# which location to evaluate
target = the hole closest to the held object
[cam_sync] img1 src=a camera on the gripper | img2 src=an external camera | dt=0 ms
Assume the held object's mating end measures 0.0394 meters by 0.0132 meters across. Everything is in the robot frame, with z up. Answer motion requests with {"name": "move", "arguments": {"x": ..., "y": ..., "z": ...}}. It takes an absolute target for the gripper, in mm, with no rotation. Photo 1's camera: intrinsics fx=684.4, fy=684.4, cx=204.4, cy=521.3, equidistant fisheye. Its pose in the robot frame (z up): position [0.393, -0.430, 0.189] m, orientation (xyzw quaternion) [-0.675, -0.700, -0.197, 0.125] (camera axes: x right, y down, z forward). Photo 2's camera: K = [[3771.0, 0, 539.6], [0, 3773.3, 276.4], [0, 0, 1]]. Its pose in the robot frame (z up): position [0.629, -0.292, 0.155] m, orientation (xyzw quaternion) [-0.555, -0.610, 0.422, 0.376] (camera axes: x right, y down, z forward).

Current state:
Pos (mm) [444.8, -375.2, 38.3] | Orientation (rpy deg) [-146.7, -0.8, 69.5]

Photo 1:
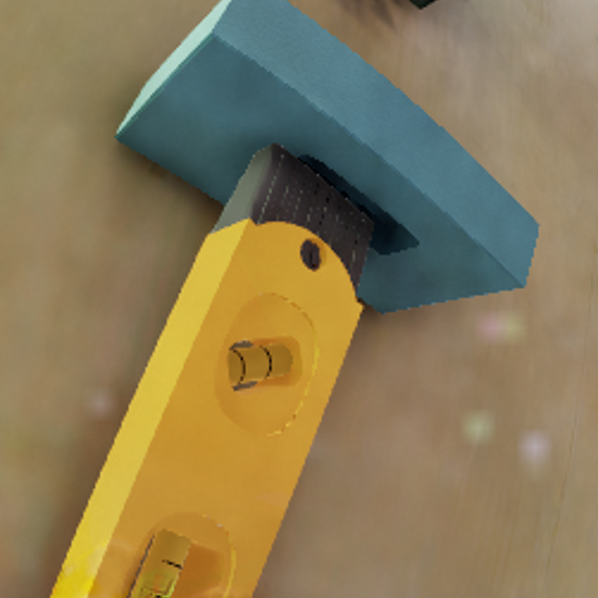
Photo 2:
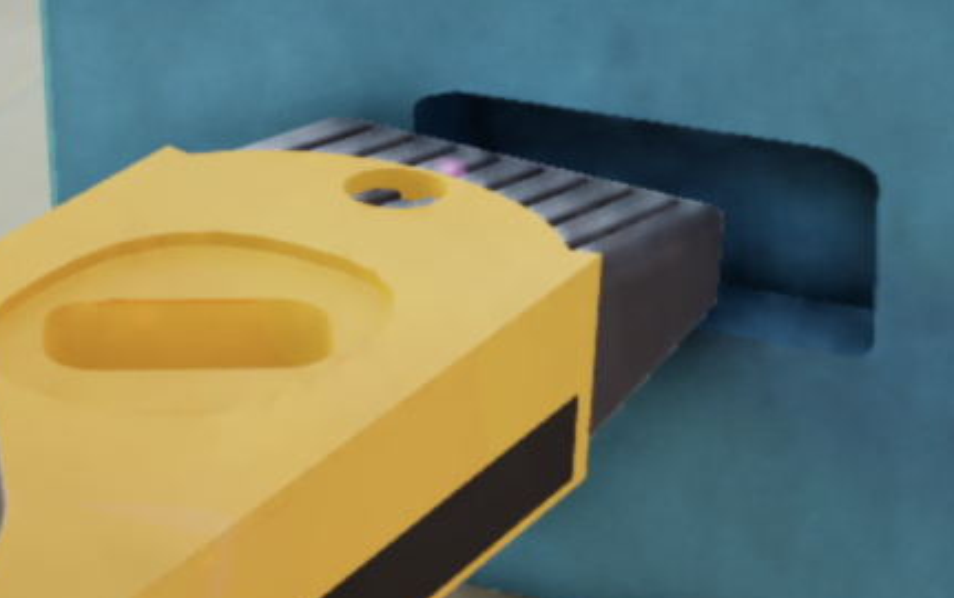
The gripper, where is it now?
[444.8, -375.2, 38.3]
